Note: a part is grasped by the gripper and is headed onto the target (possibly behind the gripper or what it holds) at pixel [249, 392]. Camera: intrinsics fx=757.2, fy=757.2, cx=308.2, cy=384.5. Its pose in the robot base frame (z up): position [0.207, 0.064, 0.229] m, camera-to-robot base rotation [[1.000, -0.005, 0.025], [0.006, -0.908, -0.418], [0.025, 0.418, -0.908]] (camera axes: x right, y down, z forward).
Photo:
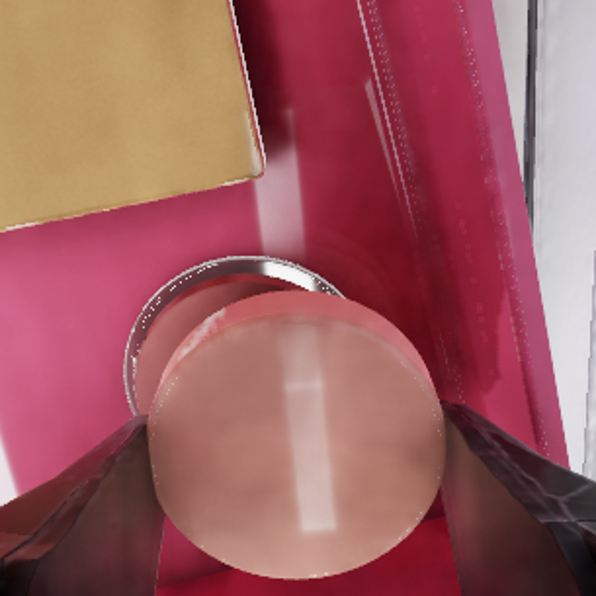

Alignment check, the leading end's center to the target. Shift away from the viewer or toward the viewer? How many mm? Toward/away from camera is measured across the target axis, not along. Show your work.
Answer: Leading end at (296, 425), target at (249, 392)
Gap along the axis ≈ 11.5 mm
Pushed straight on, it lands at (296, 400)
Its miss has a component of 6.1 px away from the viewer
Scale that way ≈ 4.27 px/mm
Offset = 6.1 / 4.27 = 1.4 mm
Final answer: toward, 1.4 mm
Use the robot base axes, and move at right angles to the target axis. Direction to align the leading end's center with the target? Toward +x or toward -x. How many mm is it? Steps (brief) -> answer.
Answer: Move to the right ≈ -9.9 mm, along [1.00, -0.05, 0.00]
Move away from the viewer ≈ -1.4 mm, along [-0.05, -1.00, 0.00]
x: -9.9 × 1.0 + -1.4 × -0.05 = -9.8 mm
Final answer: -x, 9.8 mm
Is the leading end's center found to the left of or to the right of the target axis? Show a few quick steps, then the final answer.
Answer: Leading end at (296, 425), target at (249, 392)
Gap along the axis ≈ 11.5 mm
Pushed straight on, it lands at (296, 400)
Its miss has a component of 46.8 px to the right
Scale that way ≈ 4.74 px/mm
Offset = 46.8 / 4.74 = 9.9 mm
Final answer: right
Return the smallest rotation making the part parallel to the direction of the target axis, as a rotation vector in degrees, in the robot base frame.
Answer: [1, 1, 0]
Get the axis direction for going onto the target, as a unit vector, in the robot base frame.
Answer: [0.00, 0.00, -1.00]
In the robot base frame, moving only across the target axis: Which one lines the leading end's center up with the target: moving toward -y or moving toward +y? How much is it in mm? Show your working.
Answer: Move to the right ≈ -9.9 mm, along [1.00, -0.05, 0.00]
Move away from the viewer ≈ -1.4 mm, along [-0.05, -1.00, 0.00]
y: -9.9 × -0.05 + -1.4 × -1.0 = 1.9 mm
Final answer: +y, 1.9 mm
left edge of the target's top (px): (132, 387)
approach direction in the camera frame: [-0.02, -0.42, 0.91]
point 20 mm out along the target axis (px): (244, 437)
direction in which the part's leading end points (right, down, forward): [-0.02, -0.40, 0.91]
